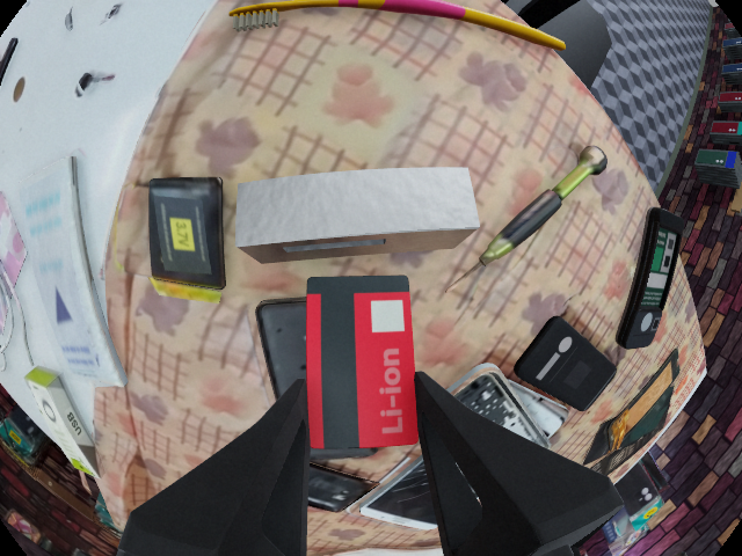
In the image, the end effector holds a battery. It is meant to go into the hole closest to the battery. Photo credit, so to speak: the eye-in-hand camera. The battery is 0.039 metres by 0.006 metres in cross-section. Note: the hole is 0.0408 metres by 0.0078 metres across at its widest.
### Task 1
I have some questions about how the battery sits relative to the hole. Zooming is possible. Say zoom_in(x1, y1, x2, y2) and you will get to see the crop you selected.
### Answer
zoom_in(220, 180, 530, 490)
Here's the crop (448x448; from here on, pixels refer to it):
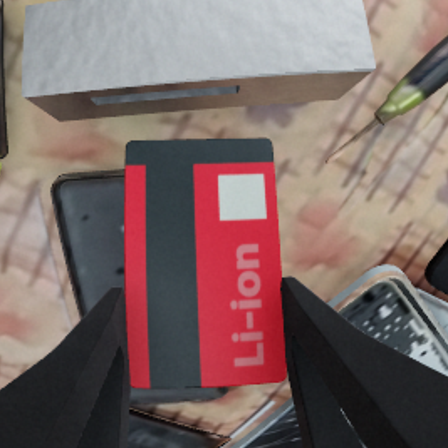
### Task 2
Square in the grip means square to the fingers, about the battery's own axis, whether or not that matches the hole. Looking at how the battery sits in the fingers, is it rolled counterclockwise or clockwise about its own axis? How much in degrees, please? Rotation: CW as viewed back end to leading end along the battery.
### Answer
Clockwise, 1°
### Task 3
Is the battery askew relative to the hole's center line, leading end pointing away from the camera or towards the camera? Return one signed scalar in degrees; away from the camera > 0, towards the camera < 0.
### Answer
10
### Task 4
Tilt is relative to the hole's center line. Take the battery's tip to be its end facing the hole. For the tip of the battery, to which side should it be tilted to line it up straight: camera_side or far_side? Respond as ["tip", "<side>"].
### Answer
["tip", "camera_side"]
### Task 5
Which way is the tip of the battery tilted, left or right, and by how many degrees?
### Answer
Right, 3 degrees
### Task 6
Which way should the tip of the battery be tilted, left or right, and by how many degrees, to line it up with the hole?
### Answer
Left, 3 degrees
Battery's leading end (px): (198, 142)
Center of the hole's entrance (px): (165, 95)
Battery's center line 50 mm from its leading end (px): (205, 332)
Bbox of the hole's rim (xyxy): [89, 85, 240, 104]
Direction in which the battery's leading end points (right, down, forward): [-0.04, -0.95, 0.32]
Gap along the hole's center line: 13.8 mm
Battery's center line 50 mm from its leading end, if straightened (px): (215, 325)
